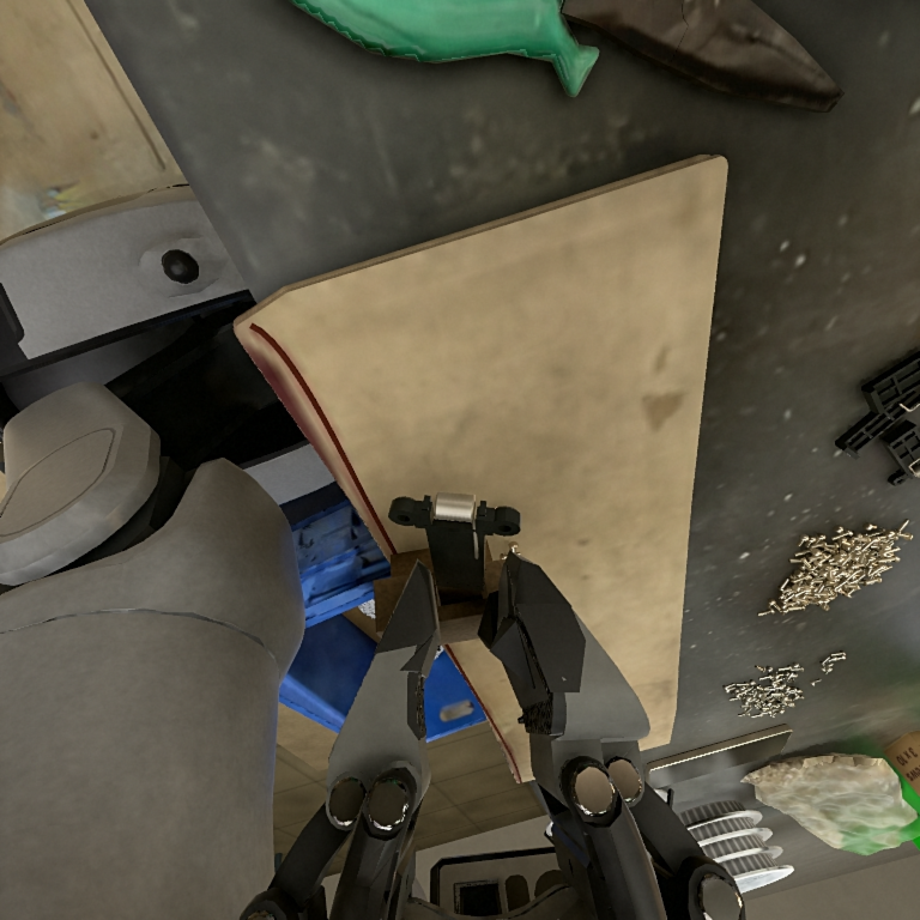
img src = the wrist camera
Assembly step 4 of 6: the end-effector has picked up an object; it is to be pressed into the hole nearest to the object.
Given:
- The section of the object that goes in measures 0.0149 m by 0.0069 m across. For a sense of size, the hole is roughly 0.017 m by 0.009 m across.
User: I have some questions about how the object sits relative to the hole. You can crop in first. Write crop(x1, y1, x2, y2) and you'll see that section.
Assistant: crop(400, 490, 570, 660)
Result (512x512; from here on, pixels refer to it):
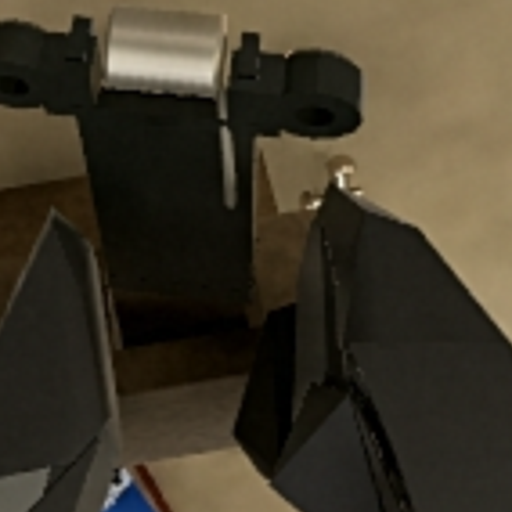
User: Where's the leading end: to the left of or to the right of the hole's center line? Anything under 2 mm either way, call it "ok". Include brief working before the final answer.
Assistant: Leading end at (185, 270), hole at (184, 297)
Gap along the axis ≈ 10.2 mm
Pushed straight in, it lands at (187, 297)
Its miss has a component of 2.8 px right
Scale that way ≈ 8.8 px/mm
Offset = 2.8 / 8.8 = 0.3 mm
Answer: ok
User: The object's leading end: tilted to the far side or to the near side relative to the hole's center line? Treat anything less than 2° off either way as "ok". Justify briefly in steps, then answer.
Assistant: If it were straight, the object would be seen about 17° from end-on
It's seen about 22° from end-on
Its tail end leans 22 - 17 = 5° to the far side, so its leading end points to the near side
Answer: near side
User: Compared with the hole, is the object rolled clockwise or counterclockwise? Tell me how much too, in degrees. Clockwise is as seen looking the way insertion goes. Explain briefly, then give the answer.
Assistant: Across its leading end, its midline runs from (116, 262) to (254, 278)
Matched to the hole, that would run from (116, 282) to (253, 259)
So it's rolled about 16° clockwise
Answer: 16° clockwise
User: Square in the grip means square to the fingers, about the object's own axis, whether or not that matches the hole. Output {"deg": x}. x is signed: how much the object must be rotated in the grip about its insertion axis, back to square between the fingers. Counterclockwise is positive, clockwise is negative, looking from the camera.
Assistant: {"deg": 11}
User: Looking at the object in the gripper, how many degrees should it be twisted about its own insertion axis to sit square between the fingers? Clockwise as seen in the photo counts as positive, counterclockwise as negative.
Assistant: -11°
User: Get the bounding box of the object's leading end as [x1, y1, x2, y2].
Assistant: [111, 233, 257, 310]
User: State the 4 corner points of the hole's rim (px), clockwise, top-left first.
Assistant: (104, 271), (250, 246), (265, 324), (115, 350)
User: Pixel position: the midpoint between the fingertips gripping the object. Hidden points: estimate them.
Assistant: (174, 213)
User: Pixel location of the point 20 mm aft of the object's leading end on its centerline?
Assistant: (178, 189)
